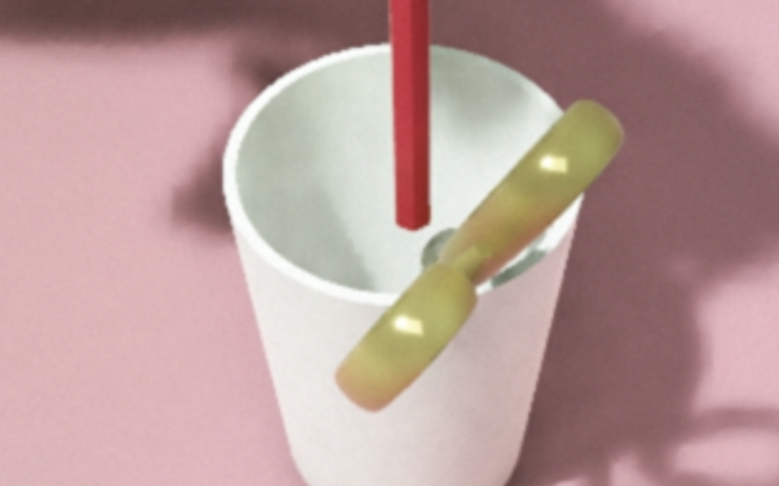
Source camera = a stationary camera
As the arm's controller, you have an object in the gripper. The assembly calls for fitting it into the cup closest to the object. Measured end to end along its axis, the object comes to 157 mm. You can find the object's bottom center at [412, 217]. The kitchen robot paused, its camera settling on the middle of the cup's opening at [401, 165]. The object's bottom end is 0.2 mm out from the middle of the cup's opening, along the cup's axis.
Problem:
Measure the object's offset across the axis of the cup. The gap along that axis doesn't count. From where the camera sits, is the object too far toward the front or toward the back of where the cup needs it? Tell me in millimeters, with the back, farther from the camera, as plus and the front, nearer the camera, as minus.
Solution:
-16 mm
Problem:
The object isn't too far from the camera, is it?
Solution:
No, it isn't.
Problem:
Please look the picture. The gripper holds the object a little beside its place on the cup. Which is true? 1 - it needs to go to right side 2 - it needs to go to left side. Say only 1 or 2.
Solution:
2
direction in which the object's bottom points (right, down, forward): [0.10, 0.73, 0.68]
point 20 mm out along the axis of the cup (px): [399, 103]
